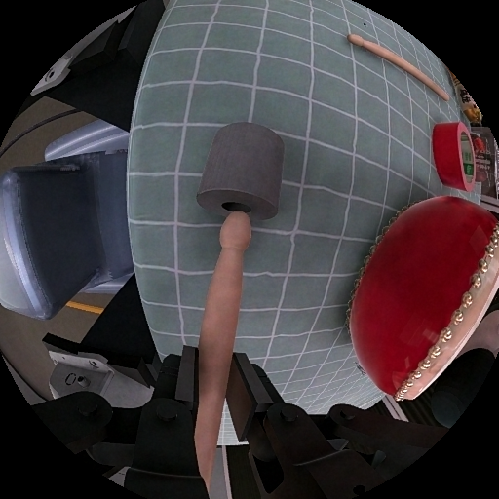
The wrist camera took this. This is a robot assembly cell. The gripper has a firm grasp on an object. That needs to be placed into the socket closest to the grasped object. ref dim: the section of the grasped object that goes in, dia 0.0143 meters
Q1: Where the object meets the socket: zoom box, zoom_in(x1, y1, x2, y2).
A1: zoom_in(140, 160, 290, 310)
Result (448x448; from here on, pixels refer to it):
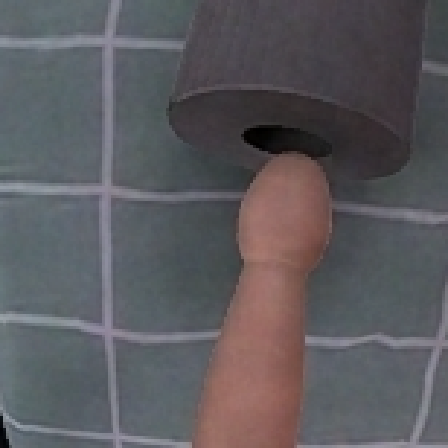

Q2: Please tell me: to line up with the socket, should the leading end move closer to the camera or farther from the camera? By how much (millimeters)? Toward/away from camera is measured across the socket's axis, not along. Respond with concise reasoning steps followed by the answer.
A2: Leading end at x=297, y=157, socket at x=287, y=143
Gap along the axis ≈ 5.4 mm
Pushed straight in, it lands at x=303, y=126
Its miss has a component of 19.4 px closer to the camera
Scale that way ≈ 2.0 px/mm
Offset = 19.4 / 2.0 = 9.7 mm
Final answer: 9.7 mm farther

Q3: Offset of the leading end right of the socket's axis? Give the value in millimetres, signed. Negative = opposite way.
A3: 2.2

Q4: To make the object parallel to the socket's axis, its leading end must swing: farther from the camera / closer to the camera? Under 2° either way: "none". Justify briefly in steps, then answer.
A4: If it were straight, the object would be seen about 72° from end-on
It's seen about 64° from end-on
Its tail end leans 72 - 64 = 8° closer to the camera, so its leading end points farther from the camera
Final answer: Closer

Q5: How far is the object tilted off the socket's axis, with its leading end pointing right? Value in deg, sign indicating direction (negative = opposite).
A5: 1

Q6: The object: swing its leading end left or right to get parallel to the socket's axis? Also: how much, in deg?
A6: 1° left
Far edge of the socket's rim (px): x=285, y=157
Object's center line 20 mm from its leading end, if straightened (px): x=276, y=280
